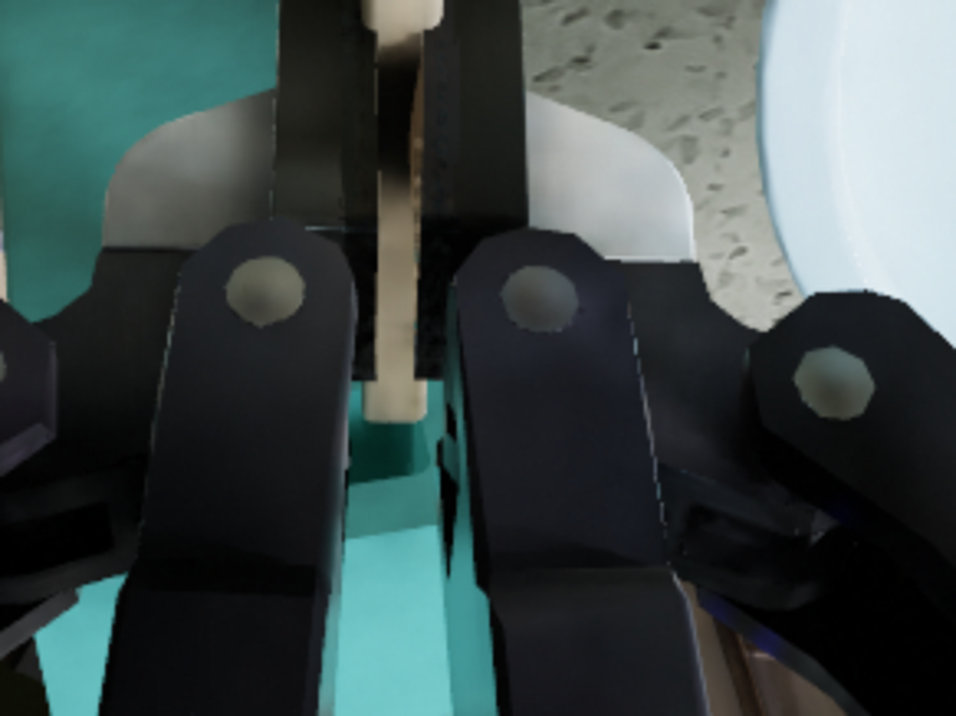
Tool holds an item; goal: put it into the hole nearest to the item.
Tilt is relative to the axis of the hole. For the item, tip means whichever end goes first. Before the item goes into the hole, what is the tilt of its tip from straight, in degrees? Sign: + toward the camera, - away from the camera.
-7°

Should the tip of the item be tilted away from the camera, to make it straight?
No

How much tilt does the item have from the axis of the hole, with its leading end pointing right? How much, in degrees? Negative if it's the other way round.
0

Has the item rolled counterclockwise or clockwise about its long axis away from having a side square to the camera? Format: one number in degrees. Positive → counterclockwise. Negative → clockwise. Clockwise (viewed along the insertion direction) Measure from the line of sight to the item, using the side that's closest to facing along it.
2

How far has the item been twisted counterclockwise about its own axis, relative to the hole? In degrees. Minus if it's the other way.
-10

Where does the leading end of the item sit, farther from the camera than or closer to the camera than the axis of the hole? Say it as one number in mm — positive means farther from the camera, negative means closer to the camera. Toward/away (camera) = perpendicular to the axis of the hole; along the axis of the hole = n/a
2
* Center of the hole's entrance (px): (370, 434)
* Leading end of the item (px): (393, 394)
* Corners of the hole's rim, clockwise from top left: (309, 397), (412, 381), (433, 472), (326, 488)
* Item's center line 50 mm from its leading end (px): (399, 101)
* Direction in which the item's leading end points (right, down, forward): [-0.02, 0.63, 0.78]
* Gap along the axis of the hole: 5 mm
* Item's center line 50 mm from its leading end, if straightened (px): (403, 41)
